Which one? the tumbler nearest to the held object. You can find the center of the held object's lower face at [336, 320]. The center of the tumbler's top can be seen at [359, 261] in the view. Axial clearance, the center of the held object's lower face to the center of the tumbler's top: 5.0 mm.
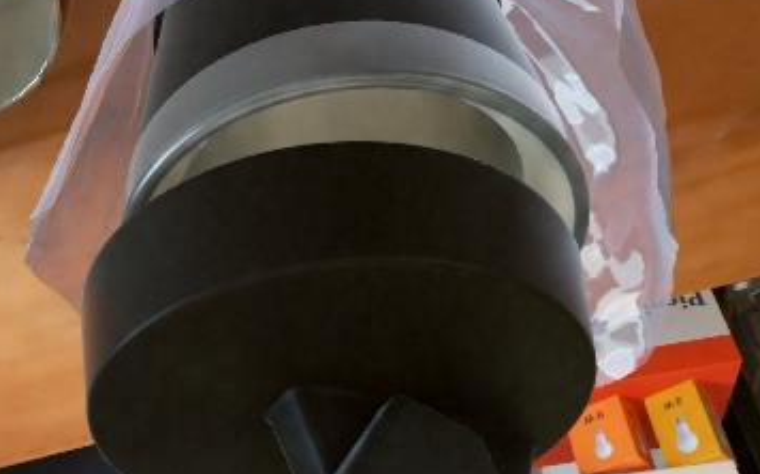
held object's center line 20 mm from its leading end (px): [348, 438]
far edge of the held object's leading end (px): [353, 437]
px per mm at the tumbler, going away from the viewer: 4.2
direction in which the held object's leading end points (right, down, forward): [-0.10, -0.77, 0.63]
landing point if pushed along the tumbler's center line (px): [333, 294]
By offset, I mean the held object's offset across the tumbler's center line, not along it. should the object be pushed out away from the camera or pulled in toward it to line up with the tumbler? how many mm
pulled in toward the camera, 7.2 mm
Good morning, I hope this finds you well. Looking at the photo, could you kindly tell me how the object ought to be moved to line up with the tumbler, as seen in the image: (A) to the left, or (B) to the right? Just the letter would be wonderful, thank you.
B
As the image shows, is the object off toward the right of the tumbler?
No
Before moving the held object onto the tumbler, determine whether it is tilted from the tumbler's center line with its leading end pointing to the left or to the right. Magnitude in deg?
0°
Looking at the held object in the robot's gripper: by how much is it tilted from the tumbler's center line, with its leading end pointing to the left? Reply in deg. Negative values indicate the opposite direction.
0
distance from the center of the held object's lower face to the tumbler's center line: 8.5 mm
